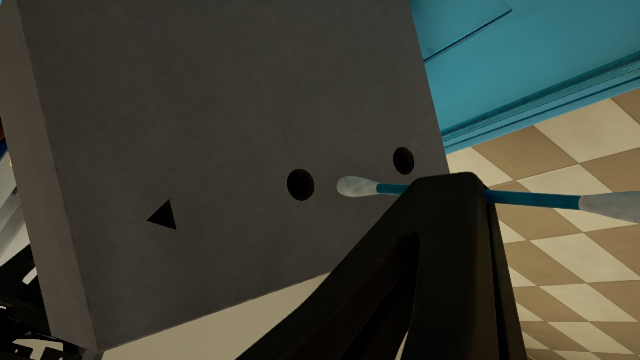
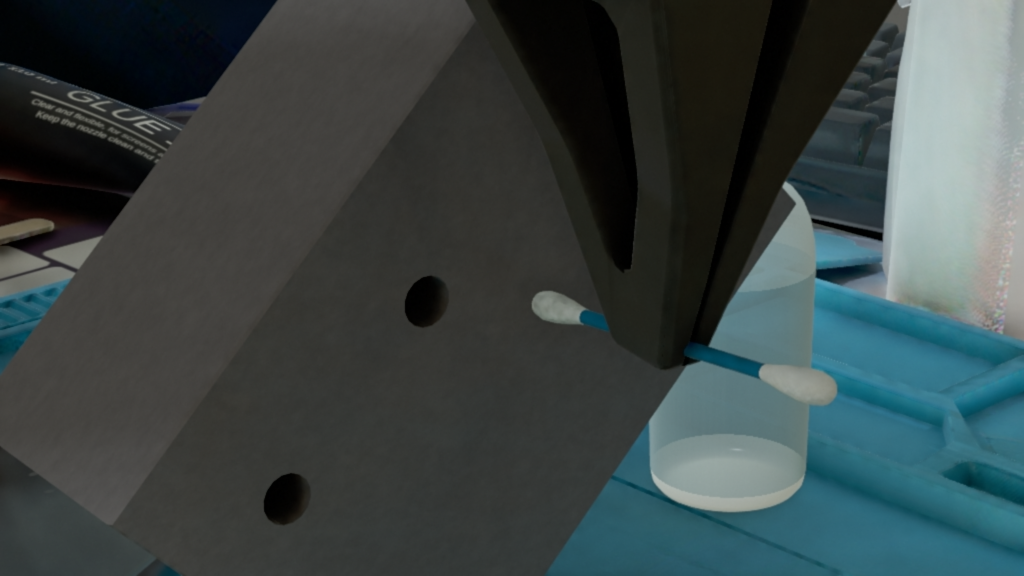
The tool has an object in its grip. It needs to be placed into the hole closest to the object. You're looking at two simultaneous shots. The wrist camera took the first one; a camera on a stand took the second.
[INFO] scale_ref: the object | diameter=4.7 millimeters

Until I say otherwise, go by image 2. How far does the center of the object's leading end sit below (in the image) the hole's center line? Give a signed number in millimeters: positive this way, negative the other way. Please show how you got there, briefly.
Leading end at [538, 302], hole at [426, 301]
Gap along the axis ≈ 26.8 mm
Pushed straight in, it lands at [441, 260]
Its miss has a component of 43.9 px up in the image
Scale that way ≈ 5.9 px/mm
Offset = 43.9 / 5.9 = 7.4 mm
Answer: -7.4
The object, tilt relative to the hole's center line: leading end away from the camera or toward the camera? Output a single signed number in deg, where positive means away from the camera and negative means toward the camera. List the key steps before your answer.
If it were straight, the object would be seen about 42° from end-on
It's seen about 32° from end-on
Its tail end leans 42 - 32 = 10° toward the camera, so its leading end points away from the camera
Answer: 10
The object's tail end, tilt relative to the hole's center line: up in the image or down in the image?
Up
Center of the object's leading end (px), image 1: [339, 185]
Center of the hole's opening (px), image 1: [300, 184]
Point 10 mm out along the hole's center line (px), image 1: [320, 179]
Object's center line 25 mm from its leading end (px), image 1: [414, 190]
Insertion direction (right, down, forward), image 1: [-0.56, 0.14, 0.81]
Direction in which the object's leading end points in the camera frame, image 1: [-0.58, -0.04, 0.81]
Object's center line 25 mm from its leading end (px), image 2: [622, 328]
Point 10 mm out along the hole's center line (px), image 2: [461, 317]
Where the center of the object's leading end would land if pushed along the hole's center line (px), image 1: [282, 198]
